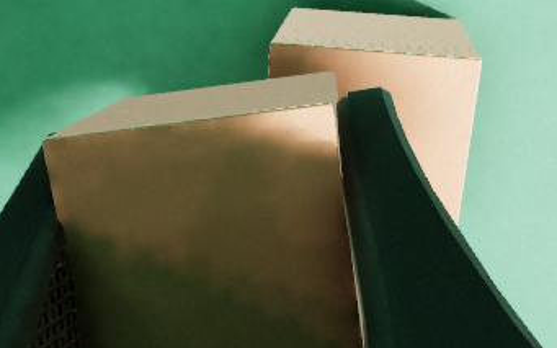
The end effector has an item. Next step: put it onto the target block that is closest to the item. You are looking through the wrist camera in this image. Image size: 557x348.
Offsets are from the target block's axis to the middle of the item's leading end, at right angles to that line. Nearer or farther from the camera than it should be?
farther
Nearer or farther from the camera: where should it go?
nearer
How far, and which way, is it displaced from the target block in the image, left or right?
16.2 mm left
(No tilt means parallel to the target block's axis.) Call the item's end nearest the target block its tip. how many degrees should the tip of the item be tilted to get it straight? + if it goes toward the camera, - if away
+8.9°
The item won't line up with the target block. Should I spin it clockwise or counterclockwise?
Spin it 11.9° clockwise.
